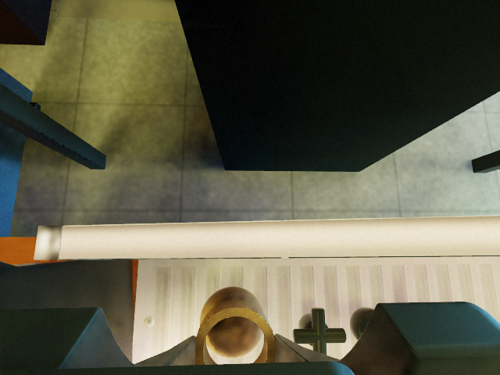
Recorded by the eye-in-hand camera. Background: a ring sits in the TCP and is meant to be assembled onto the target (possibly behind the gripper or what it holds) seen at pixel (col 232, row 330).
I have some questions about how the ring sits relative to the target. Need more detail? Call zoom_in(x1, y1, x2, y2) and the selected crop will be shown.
zoom_in(140, 235, 280, 375)
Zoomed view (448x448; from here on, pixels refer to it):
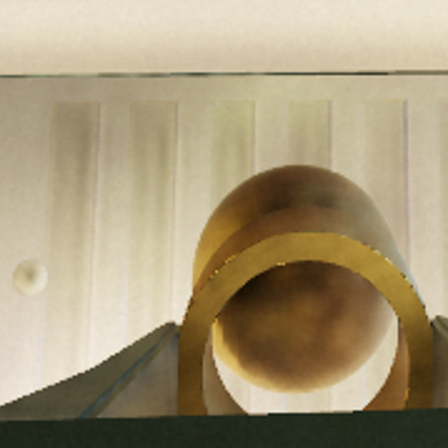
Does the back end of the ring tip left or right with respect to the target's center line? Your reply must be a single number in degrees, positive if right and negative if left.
0
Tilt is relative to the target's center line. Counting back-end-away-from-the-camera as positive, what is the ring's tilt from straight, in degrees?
3 degrees
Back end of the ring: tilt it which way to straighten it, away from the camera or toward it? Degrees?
Toward the camera, 3°
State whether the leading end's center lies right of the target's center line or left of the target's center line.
right
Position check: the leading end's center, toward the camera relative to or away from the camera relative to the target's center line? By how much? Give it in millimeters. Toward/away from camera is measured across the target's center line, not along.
away, 3 mm
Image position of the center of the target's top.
(295, 304)
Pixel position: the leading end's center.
(305, 330)
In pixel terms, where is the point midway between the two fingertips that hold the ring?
(299, 341)
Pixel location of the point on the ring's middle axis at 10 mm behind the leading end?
(305, 355)
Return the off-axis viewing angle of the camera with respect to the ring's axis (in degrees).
20°
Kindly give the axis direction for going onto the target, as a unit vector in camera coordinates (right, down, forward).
[-0.05, 0.20, 0.98]
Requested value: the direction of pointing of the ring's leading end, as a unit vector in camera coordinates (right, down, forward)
[-0.06, 0.14, 0.99]
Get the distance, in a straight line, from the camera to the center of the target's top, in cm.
17.6 cm
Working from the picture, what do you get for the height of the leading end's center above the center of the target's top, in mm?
2 mm
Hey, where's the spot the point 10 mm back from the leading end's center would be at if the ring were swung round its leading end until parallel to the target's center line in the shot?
(305, 351)
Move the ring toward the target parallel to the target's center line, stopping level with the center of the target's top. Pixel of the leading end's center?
(305, 326)
